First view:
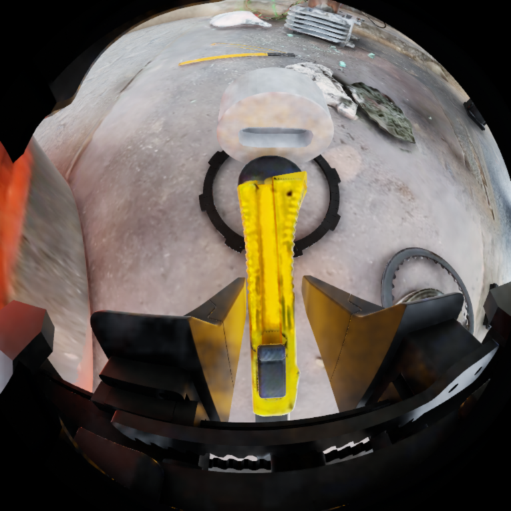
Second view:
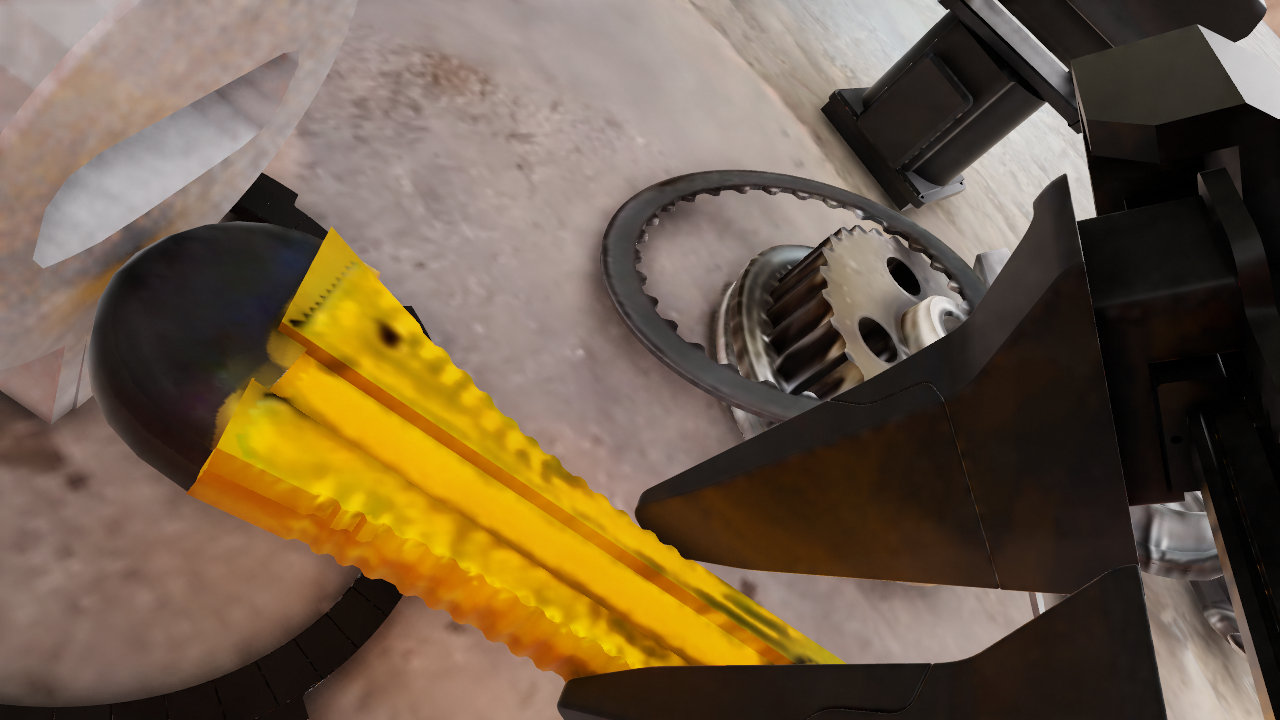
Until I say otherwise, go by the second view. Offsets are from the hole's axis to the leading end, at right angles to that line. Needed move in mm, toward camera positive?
14.7 mm

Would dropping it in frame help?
No

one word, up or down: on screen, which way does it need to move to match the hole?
up

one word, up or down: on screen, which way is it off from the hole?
down

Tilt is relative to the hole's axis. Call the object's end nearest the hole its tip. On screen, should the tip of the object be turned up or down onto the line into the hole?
up

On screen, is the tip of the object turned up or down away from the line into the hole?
down

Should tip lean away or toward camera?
toward

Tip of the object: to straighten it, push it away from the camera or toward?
Toward
